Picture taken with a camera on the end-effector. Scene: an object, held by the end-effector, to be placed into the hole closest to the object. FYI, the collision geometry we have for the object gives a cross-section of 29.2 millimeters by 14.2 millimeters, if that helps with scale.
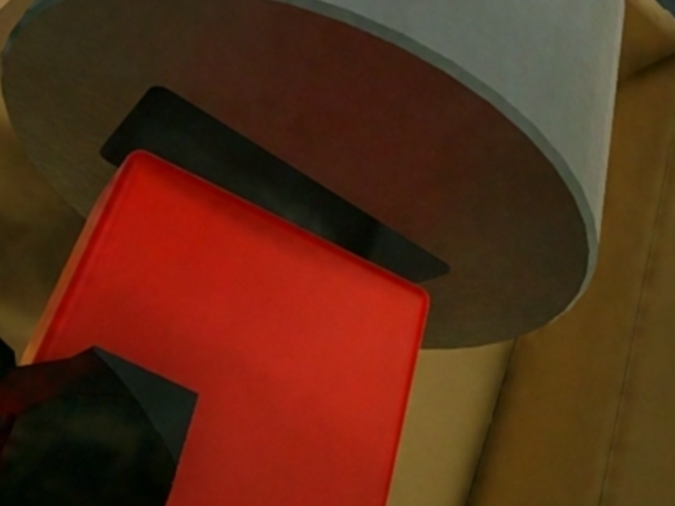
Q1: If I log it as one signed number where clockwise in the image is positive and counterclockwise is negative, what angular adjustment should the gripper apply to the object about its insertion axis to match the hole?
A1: 4°

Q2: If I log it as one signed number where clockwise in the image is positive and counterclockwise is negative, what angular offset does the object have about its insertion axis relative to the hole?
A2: -4°

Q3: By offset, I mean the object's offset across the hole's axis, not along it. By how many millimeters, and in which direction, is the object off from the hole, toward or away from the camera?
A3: 2.7 mm toward the camera

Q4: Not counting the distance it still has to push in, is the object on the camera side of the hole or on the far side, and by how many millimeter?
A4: On the camera side, 2.7 mm.

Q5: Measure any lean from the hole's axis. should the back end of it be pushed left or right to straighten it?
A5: left

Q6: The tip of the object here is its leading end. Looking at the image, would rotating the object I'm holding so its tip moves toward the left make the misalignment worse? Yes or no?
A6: Yes

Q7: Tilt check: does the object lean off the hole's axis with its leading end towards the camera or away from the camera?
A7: towards

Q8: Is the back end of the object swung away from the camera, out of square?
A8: Yes

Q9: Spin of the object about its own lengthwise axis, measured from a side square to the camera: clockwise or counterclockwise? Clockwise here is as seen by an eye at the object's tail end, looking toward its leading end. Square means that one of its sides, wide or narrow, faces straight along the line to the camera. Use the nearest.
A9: clockwise
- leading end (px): (259, 238)
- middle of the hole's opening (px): (266, 209)
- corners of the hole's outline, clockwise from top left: (155, 80), (458, 270), (349, 305), (95, 154)
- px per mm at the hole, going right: 10.2
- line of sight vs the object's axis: 68 degrees
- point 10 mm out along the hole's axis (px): (230, 299)
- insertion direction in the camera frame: [0.36, -0.77, 0.53]
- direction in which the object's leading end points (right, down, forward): [0.33, -0.81, 0.48]
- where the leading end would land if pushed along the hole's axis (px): (275, 198)
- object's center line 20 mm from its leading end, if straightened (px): (173, 456)
